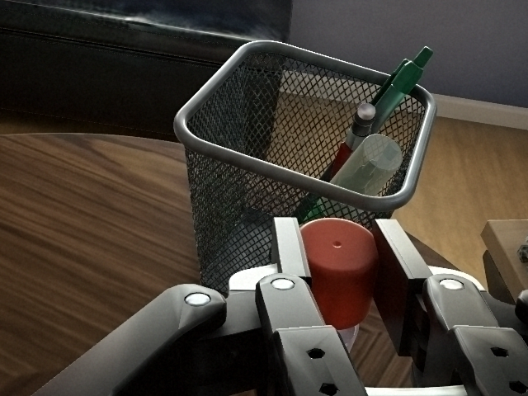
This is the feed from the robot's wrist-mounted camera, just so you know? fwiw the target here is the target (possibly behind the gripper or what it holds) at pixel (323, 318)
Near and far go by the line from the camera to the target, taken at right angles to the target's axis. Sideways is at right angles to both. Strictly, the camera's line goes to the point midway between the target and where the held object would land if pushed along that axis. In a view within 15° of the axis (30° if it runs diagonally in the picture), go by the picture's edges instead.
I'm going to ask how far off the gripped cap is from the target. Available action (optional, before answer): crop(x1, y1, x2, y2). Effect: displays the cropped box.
crop(250, 216, 430, 396)
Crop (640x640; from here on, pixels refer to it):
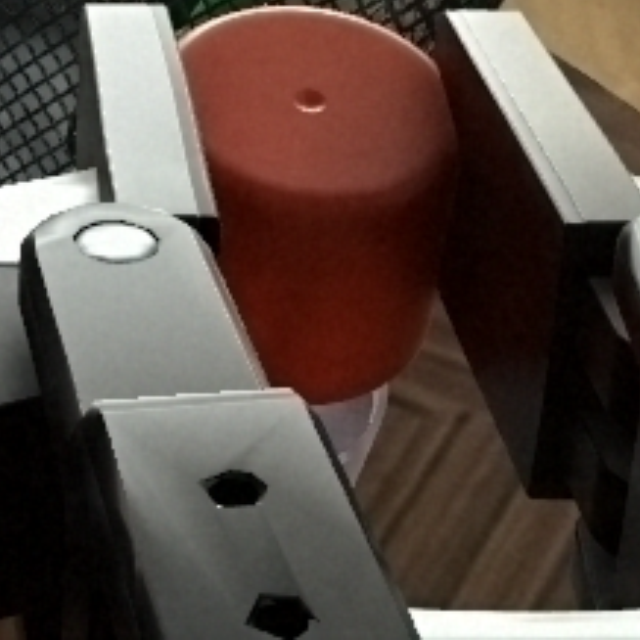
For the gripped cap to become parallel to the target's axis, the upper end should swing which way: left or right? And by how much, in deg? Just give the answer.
right, 7°
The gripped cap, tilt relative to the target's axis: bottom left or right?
right
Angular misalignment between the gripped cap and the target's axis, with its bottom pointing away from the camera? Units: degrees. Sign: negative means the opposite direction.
-4
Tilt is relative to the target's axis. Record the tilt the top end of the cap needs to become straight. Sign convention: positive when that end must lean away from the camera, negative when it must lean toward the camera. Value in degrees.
-4°
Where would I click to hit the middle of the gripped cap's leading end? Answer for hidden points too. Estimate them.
(277, 288)
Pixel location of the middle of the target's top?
(260, 364)
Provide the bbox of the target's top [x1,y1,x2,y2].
[132, 259, 388, 479]
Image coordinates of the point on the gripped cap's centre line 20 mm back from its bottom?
(307, 114)
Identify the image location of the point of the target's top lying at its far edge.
(293, 270)
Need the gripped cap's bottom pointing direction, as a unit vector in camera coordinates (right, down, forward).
[-0.05, 0.80, 0.60]
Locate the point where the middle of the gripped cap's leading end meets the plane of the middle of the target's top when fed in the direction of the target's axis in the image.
(251, 363)
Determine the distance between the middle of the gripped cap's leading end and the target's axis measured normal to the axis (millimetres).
0.8 mm
